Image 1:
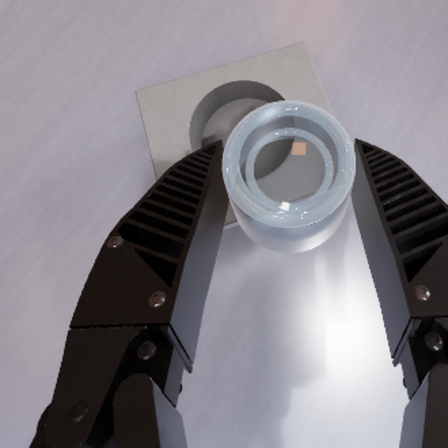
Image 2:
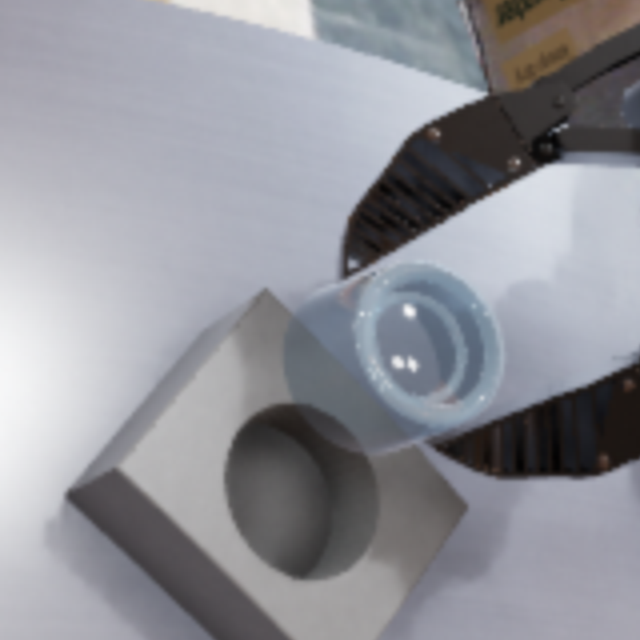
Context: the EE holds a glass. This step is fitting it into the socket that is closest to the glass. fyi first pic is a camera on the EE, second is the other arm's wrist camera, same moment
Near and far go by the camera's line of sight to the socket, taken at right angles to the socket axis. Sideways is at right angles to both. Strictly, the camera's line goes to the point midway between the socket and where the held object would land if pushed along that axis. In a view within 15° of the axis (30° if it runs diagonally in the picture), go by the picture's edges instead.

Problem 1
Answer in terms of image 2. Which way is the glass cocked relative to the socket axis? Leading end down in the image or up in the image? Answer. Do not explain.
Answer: Up
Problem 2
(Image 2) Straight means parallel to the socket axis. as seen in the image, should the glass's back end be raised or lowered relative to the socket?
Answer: it should be raised.
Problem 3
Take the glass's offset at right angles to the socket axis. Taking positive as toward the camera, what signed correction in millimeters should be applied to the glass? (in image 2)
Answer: +28.7 mm
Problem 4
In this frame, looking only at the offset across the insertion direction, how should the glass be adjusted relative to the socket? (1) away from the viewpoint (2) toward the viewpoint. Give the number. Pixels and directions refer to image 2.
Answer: 2
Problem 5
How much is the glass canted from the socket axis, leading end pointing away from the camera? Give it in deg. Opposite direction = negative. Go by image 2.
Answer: 10
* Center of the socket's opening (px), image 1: [242, 129]
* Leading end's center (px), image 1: [290, 191]
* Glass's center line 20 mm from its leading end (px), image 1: [289, 178]
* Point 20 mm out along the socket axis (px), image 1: [237, 117]
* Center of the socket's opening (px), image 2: [304, 490]
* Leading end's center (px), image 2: [363, 367]
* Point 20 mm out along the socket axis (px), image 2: [342, 478]
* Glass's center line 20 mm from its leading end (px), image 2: [394, 355]
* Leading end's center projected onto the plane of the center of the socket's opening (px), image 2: [341, 377]
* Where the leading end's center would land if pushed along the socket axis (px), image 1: [289, 193]
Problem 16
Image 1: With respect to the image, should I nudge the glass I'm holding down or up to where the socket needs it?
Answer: up
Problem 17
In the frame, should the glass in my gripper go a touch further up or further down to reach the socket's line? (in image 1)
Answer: up
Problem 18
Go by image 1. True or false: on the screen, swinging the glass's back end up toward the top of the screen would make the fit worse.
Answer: True
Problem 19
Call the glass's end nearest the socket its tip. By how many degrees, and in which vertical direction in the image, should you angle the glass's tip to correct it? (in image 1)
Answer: 10° up
